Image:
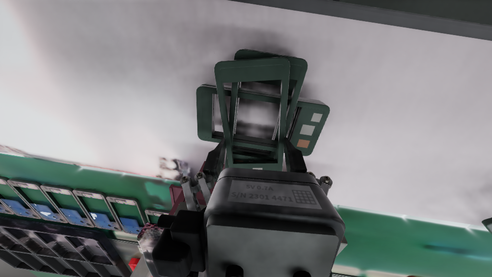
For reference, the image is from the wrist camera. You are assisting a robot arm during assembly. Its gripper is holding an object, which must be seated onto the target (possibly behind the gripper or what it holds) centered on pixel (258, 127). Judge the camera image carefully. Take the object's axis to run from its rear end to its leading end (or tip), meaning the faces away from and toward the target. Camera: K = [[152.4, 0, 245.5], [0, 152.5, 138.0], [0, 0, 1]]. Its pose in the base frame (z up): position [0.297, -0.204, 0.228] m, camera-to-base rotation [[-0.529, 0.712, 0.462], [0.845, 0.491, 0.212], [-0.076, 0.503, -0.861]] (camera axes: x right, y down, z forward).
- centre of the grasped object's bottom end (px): (254, 131)
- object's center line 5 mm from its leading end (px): (253, 132)
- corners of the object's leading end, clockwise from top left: (214, 61), (289, 56), (281, 178), (231, 178)
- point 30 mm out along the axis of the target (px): (258, 139)
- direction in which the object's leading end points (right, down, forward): [0.06, -0.50, 0.86]
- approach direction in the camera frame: [0.08, -0.50, 0.86]
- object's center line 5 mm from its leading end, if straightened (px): (253, 132)
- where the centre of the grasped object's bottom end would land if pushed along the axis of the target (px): (254, 130)
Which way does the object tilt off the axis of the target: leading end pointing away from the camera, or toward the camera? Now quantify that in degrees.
0 degrees
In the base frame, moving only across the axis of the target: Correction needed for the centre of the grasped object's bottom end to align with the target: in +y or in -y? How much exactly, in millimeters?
+y, 1.9 mm
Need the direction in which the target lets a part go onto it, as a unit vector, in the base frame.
[0.00, 0.00, -1.00]
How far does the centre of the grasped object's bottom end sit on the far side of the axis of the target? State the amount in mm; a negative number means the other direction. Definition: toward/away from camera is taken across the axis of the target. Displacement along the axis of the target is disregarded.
+5.0
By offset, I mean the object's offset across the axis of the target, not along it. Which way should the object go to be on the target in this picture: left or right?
right
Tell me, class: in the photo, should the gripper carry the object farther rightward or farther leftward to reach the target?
It should carry it farther rightward.
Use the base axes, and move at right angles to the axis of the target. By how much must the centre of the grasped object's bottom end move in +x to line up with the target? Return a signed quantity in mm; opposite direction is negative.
-7.1
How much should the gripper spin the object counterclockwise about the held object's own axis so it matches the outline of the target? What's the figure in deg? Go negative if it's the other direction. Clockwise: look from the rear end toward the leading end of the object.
-11
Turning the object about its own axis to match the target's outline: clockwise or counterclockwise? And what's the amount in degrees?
clockwise, 11 degrees
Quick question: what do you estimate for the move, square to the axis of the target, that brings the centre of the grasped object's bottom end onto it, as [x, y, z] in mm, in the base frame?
[-7.1, 1.9, 0.0]
